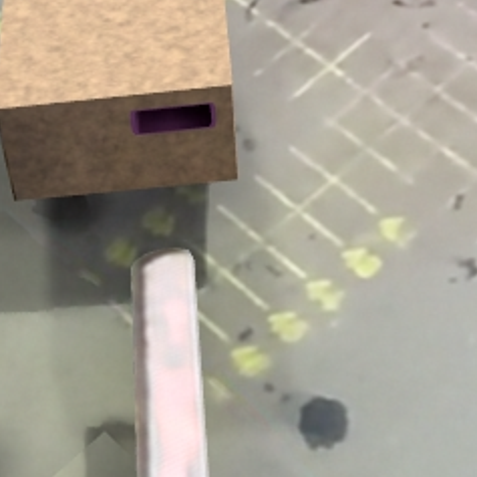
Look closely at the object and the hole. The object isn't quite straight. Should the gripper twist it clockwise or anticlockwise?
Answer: clockwise
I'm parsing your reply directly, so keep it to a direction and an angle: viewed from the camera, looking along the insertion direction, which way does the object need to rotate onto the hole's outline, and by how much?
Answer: clockwise 9°
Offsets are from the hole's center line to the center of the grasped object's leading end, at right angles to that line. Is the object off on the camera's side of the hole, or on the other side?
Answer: the other side
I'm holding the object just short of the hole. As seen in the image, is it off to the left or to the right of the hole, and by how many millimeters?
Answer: To the left, 3.0 mm
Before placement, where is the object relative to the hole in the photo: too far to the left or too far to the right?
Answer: It's too far to the left.
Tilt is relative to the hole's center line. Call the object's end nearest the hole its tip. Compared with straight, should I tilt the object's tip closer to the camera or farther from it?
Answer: Farther from the camera.
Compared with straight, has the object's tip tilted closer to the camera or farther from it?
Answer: Closer to the camera.
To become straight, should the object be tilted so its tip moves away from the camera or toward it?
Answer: It should be tilted so its tip moves away from the camera.
